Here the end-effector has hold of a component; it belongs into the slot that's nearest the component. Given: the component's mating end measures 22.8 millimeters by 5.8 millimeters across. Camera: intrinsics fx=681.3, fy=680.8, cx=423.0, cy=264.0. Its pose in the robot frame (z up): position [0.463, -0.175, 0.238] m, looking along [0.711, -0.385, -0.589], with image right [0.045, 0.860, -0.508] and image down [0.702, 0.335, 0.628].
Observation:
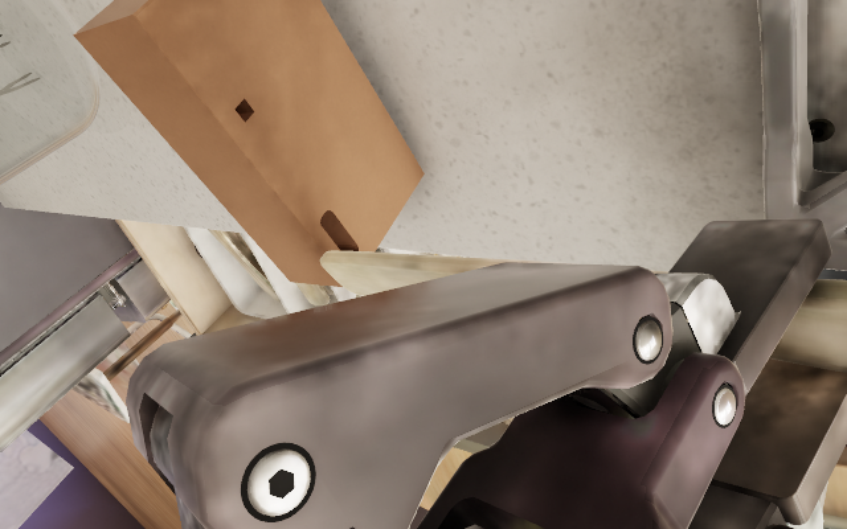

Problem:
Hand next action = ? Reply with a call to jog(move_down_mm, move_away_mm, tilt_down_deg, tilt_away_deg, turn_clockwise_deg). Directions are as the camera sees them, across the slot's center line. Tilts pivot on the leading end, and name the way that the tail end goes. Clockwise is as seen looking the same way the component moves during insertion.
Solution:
jog(-14.5, 8.0, 0, 16, 1)
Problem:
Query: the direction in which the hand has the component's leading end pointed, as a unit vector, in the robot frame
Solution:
[0.52, -0.83, -0.21]
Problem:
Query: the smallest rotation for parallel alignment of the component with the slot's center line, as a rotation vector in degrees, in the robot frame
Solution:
[-11, -5, -10]
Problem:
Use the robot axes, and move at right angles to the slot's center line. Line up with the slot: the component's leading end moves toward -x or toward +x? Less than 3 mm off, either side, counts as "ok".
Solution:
-x
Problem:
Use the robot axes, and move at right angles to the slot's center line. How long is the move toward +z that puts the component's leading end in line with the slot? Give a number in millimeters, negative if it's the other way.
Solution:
-15.5
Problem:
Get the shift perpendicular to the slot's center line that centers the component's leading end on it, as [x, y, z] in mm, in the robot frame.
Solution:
[-5.4, -2.1, -15.5]
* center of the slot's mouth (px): (340, 236)
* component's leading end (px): (335, 271)
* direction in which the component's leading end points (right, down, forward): [-0.58, -0.04, 0.81]
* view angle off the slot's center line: 44.5°
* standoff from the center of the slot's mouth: 6.3 mm
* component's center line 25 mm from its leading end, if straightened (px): (382, 275)
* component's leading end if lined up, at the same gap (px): (351, 236)
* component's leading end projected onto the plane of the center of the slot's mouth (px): (323, 271)
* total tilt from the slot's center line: 16.1°
